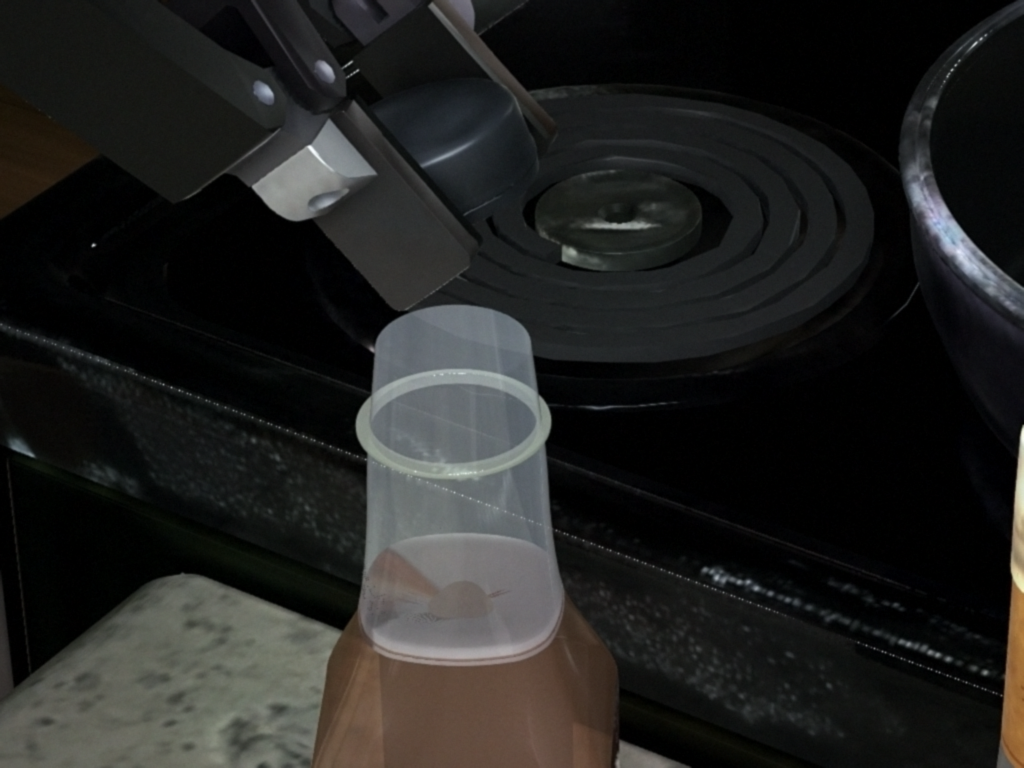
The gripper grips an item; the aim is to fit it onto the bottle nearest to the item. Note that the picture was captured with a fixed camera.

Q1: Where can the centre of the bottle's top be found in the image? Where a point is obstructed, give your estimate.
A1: (453, 343)

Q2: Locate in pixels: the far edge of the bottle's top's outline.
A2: (451, 301)

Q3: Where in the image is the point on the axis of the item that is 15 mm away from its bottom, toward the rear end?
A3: (417, 126)

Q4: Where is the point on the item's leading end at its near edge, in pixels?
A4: (439, 238)

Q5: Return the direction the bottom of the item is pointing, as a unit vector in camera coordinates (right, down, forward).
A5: [0.30, 0.85, 0.43]

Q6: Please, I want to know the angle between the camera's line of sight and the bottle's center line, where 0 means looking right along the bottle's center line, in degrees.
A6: 57.9°

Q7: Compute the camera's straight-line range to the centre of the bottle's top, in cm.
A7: 70.9 cm

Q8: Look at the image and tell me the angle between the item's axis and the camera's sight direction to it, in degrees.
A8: 67.8°

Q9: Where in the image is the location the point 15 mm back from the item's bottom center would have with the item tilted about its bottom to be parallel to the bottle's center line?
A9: (438, 126)

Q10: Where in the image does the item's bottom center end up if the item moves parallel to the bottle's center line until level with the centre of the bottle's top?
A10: (446, 350)

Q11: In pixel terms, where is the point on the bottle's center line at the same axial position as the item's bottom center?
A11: (447, 188)

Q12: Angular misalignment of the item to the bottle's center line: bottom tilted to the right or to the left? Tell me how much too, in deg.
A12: right, 16.0°

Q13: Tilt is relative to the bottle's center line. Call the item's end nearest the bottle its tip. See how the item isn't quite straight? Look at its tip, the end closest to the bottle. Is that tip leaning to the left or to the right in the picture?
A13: Right

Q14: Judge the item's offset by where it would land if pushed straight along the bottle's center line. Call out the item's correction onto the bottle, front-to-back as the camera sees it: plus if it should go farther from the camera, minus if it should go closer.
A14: +2.6 mm

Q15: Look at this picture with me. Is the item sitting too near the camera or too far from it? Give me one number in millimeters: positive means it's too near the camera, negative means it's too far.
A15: +2.6 mm

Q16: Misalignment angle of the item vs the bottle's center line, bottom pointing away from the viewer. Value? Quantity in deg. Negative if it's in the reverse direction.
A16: -6.6

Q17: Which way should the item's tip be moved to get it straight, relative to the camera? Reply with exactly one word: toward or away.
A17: away

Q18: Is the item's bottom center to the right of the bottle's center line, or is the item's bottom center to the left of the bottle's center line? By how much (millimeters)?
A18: left, 1.3 mm

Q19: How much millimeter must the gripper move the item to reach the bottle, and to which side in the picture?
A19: 1.3 mm to the right
